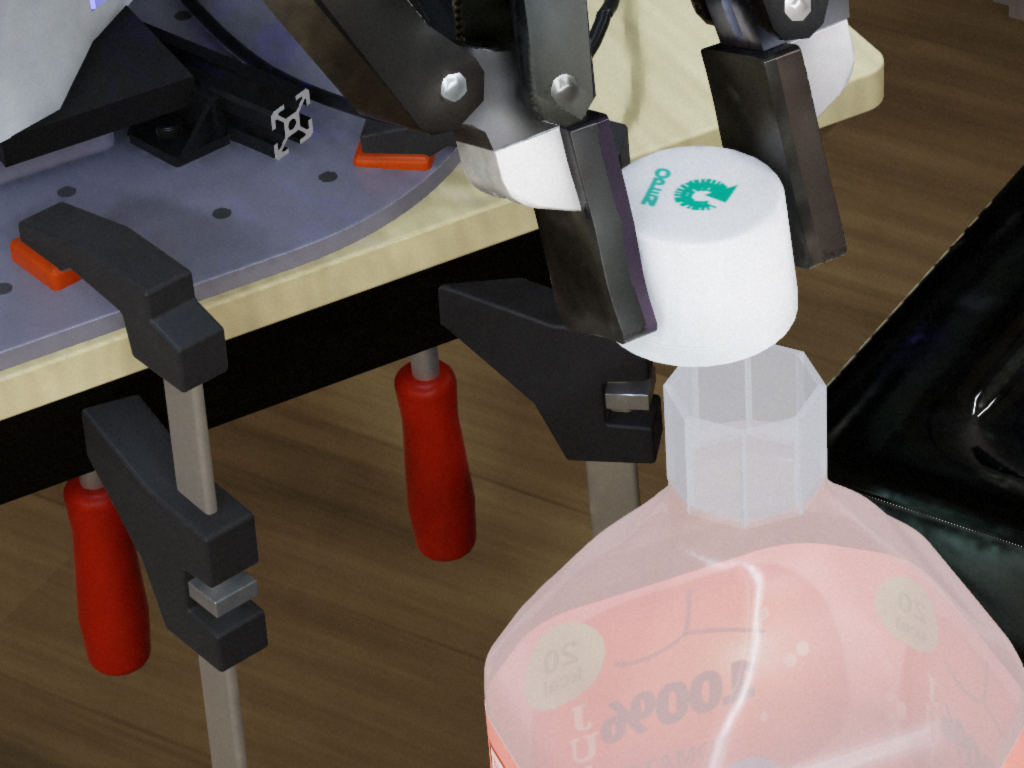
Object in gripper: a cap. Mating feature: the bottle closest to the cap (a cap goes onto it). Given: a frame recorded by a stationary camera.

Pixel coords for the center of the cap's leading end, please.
[699, 308]
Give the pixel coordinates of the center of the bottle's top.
[744, 385]
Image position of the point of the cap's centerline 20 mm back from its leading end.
[695, 210]
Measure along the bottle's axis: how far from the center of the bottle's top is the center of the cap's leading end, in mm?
17.2 mm
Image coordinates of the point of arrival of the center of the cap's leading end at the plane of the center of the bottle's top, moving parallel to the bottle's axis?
[702, 391]
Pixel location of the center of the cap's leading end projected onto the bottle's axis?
[742, 303]
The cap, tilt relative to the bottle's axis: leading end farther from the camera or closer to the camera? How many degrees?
farther, 1°
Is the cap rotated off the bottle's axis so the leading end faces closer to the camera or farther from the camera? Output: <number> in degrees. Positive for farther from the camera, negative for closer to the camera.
1
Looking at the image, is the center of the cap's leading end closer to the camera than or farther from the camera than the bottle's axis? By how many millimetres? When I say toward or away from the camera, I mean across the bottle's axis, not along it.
closer, 1.2 mm
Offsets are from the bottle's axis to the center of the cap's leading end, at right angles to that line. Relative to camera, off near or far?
Near
